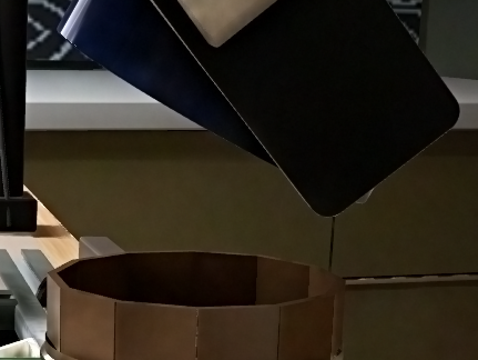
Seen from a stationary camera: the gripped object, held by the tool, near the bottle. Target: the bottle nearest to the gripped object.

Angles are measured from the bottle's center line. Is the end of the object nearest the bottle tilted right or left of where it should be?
left
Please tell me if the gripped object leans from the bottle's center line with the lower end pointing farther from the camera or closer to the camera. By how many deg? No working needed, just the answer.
1 deg farther
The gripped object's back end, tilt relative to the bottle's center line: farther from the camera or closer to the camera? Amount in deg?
1 deg closer
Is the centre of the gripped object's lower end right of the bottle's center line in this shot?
yes
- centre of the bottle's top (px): (195, 274)
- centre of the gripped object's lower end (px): (211, 115)
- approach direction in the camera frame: [-0.02, 0.97, 0.25]
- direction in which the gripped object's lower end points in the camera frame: [-0.47, 0.84, 0.28]
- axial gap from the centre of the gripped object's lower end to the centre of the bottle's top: 23.9 mm
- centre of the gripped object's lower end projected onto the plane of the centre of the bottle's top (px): (202, 277)
